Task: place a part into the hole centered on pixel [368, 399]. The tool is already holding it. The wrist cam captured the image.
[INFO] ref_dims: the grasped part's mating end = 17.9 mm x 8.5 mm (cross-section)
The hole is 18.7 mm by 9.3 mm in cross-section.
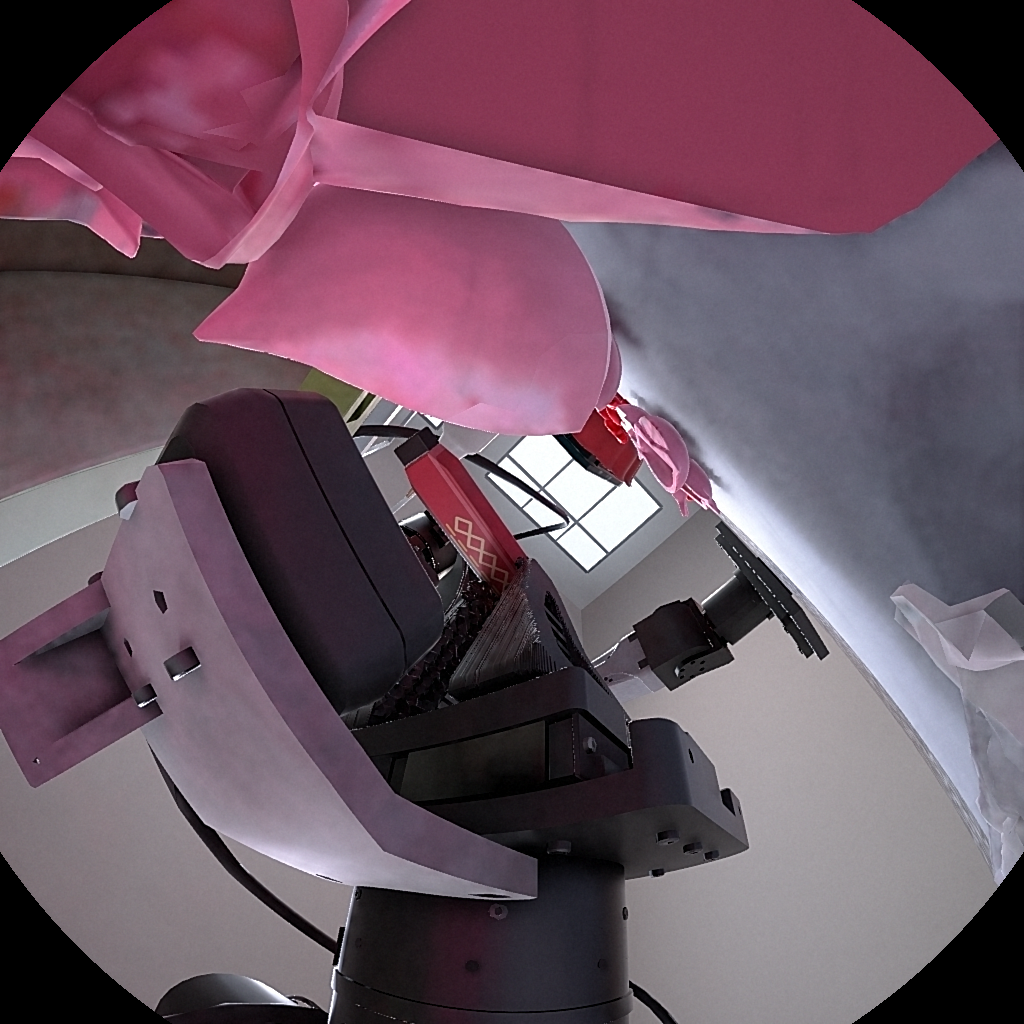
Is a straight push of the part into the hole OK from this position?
Not yet. Swing the part's back end 12° toward the top of the picture and 7° toward the viewer, pivoting on its leading end. Turn it 20° clockwise, as seen from its back end. Shift the part 12 mm toward the viewer. Then guide it straight in.
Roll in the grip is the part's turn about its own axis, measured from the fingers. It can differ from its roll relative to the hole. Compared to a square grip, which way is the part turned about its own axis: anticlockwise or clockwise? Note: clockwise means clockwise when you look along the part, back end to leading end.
anticlockwise
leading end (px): [409, 437]
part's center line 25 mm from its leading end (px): [453, 498]
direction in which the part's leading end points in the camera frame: [-0.55, -0.79, -0.27]
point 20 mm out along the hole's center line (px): [415, 442]
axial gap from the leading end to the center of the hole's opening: 16 mm
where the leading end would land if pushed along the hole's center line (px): [375, 405]
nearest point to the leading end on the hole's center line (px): [406, 433]
